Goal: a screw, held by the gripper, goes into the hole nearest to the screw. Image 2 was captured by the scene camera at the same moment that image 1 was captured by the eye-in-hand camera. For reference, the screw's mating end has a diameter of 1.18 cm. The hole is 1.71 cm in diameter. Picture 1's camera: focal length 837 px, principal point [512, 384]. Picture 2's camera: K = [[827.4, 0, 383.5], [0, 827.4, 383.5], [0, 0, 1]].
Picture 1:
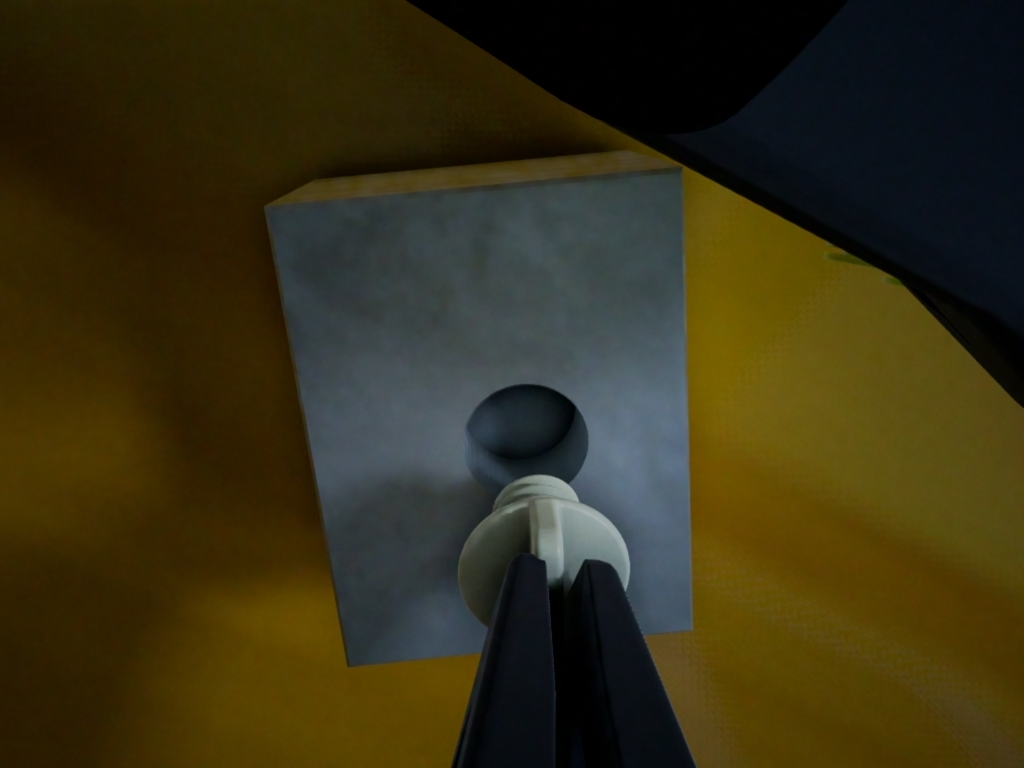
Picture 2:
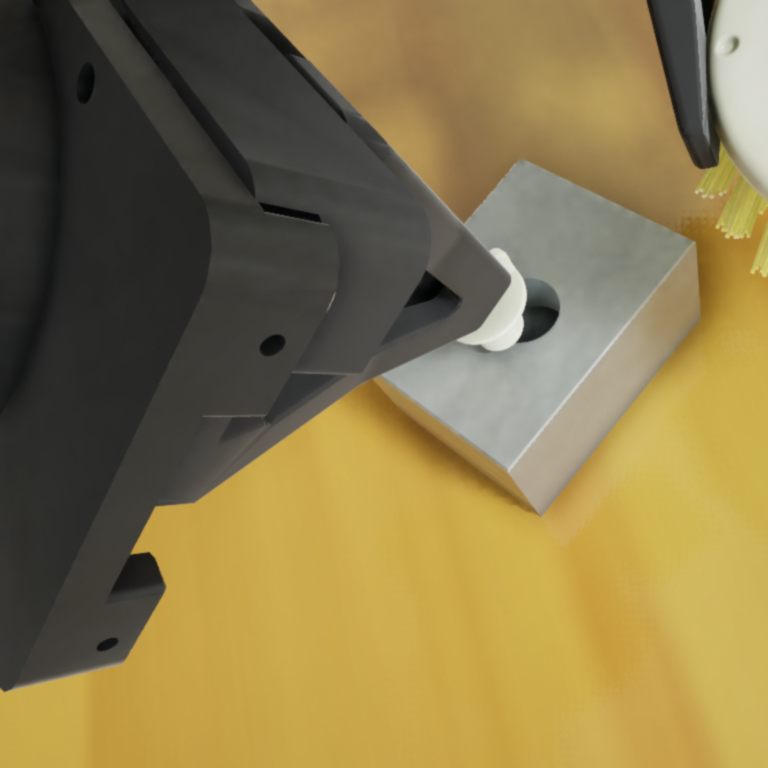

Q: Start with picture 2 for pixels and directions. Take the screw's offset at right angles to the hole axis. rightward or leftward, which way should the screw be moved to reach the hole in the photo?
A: rightward

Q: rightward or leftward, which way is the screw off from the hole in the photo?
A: leftward

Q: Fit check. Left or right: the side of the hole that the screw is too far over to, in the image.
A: Left

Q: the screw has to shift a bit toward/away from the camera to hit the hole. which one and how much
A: away, 4.3 mm

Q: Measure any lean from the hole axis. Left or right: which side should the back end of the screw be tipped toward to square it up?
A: Right

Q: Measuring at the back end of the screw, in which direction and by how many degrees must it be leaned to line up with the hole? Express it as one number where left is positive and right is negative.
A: -4°
